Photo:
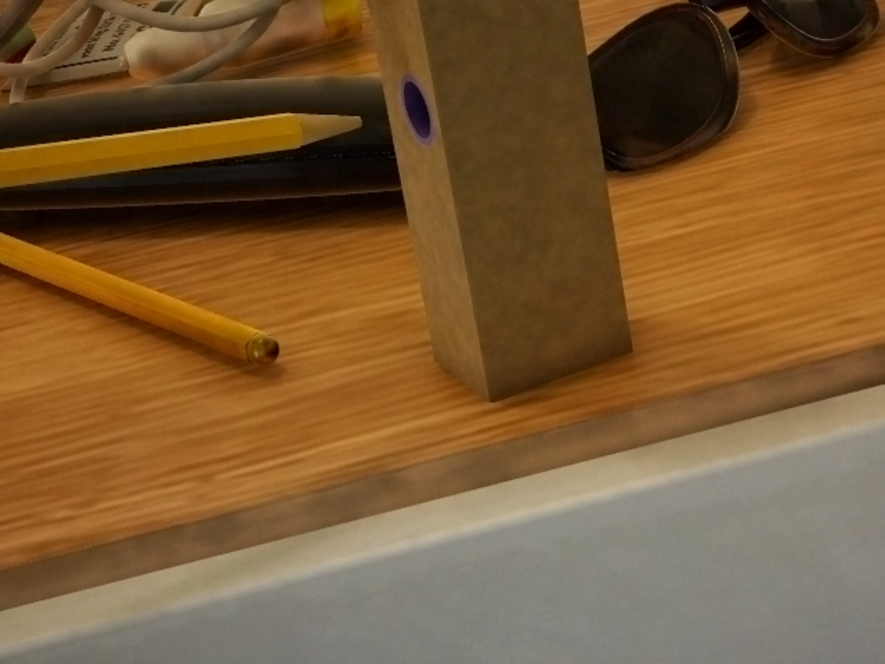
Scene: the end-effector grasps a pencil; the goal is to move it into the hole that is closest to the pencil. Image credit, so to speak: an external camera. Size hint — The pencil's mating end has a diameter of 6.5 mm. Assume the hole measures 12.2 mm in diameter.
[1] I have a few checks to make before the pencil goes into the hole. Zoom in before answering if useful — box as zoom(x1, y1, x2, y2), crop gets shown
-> zoom(190, 0, 480, 290)
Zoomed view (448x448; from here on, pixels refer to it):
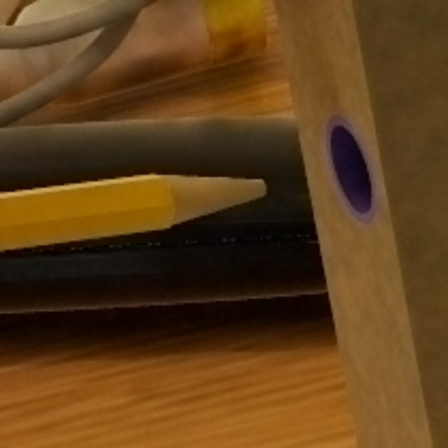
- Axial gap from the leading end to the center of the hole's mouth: 12.9 mm
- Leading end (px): (263, 187)
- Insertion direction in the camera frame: [0.89, -0.31, 0.33]
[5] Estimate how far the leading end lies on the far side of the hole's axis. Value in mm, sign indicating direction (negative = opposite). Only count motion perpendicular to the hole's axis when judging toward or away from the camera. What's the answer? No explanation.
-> -1.4
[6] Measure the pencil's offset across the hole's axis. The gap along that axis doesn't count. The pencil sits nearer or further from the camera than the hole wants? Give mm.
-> Nearer, 1.4 mm.
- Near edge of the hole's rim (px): (366, 164)
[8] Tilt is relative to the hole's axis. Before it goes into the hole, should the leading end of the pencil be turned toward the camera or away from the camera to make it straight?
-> toward
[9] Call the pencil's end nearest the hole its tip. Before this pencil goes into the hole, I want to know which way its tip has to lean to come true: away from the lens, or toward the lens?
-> Toward the lens
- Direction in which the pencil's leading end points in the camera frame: [0.88, -0.15, 0.45]
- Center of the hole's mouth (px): (351, 169)
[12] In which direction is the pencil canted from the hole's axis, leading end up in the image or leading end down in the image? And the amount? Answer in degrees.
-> 9 deg down
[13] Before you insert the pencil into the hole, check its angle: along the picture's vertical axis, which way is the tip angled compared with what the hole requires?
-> Down
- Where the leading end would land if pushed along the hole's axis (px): (351, 159)
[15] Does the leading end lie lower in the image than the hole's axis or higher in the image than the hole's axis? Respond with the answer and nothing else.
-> Higher
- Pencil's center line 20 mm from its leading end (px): (124, 205)
